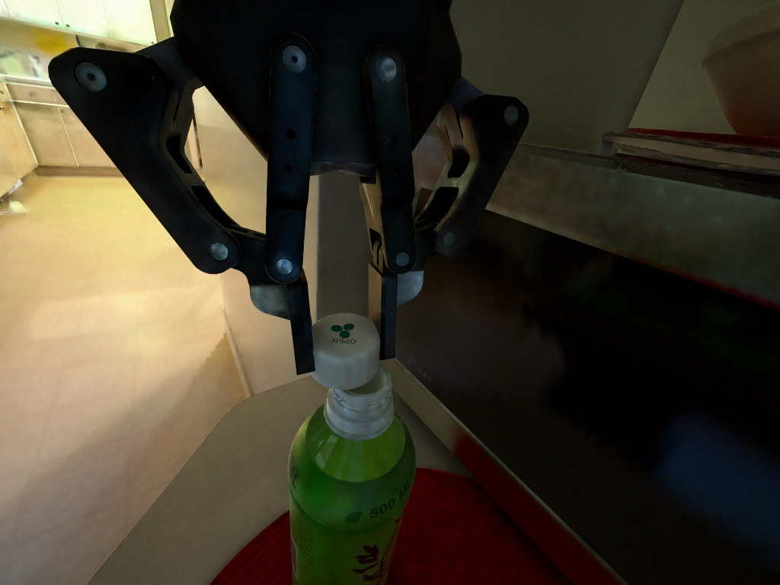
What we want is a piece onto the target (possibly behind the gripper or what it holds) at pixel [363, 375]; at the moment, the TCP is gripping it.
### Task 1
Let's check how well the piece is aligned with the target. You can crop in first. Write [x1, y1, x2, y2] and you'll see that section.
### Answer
[250, 310, 410, 470]
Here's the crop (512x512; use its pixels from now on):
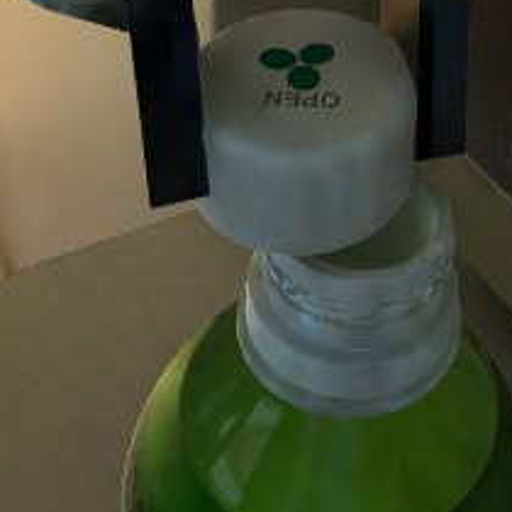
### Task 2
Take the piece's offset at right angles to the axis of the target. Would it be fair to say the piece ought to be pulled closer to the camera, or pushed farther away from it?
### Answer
pulled
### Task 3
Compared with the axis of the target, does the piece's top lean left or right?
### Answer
left
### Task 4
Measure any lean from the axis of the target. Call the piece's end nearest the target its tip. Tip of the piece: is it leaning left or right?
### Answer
Right.
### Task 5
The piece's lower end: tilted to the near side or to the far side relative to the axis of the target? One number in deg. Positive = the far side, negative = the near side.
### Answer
3
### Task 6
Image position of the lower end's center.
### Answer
(302, 172)
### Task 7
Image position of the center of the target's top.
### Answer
(362, 210)
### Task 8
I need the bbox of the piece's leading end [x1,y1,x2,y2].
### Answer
[189, 98, 411, 260]
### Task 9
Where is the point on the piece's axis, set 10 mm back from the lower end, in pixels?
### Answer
(302, 117)
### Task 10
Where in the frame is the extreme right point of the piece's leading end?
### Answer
(412, 176)
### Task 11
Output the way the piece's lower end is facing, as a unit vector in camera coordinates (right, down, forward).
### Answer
[-0.08, 0.84, 0.53]
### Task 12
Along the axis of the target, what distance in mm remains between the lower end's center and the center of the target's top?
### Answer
3.6 mm
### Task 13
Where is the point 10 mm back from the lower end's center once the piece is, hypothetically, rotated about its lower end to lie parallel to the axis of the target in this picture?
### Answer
(306, 114)
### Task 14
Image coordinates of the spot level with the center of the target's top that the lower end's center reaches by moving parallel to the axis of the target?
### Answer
(300, 191)
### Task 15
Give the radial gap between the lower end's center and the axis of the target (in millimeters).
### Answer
9.1
